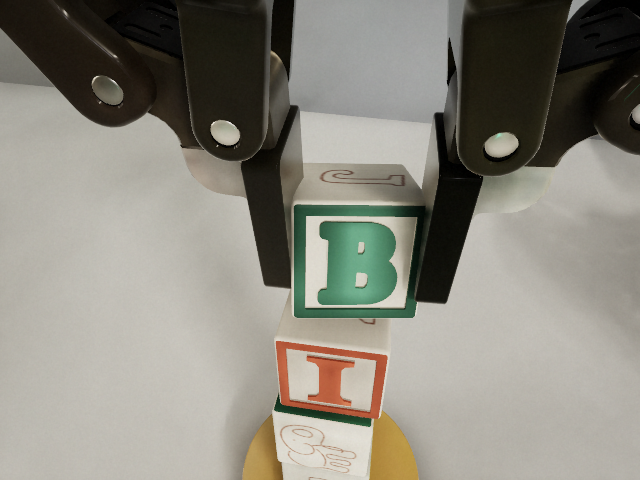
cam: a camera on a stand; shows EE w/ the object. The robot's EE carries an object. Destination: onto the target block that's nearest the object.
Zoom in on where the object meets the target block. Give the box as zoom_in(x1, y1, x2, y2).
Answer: zoom_in(280, 140, 560, 420)
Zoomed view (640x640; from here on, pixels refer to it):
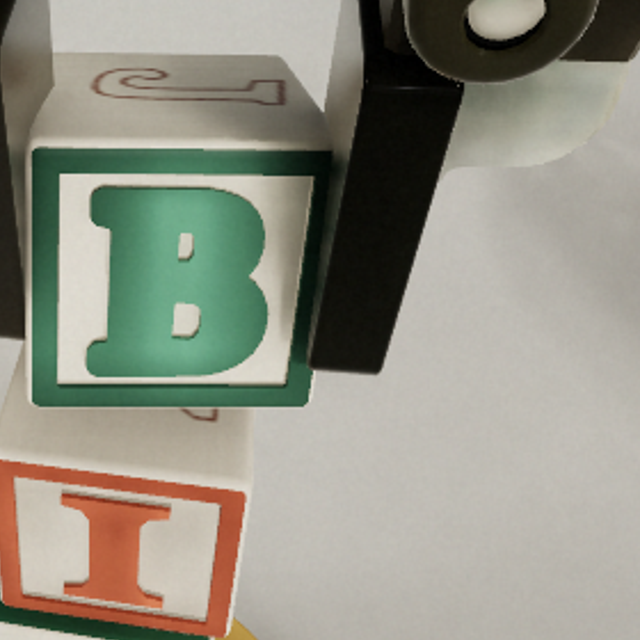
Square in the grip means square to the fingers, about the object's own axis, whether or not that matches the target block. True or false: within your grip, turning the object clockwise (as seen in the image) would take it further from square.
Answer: False
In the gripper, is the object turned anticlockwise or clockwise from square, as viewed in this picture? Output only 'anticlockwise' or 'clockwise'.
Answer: anticlockwise
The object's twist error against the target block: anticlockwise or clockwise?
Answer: The twist error is anticlockwise.
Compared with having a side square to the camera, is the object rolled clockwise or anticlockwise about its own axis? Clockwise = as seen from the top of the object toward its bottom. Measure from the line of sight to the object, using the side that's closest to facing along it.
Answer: Anticlockwise
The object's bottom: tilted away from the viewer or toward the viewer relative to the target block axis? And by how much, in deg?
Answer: Toward, 10°
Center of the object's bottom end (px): (157, 334)
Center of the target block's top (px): (133, 375)
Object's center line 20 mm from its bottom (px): (167, 180)
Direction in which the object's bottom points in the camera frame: [-0.02, 0.90, 0.44]
